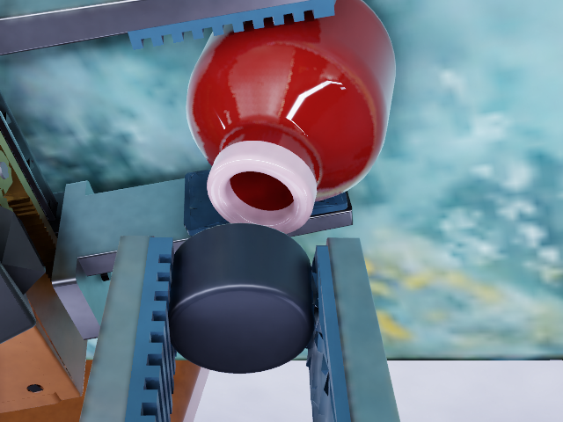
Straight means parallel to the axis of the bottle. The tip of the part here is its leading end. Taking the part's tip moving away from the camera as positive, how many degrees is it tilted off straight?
7°

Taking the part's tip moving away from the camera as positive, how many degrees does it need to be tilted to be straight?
-7°

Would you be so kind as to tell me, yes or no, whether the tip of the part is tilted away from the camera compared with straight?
Yes

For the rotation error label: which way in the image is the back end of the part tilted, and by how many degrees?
Right, 13°

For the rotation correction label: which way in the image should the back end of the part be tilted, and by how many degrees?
Left, 13°

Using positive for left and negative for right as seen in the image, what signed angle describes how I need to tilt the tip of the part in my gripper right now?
-13°

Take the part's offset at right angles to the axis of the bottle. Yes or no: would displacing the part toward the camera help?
Yes

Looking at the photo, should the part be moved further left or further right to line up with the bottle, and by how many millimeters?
Further left, 1.2 mm

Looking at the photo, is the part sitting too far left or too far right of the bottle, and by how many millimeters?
Too far right, 1.2 mm

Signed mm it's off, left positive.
-1.2 mm
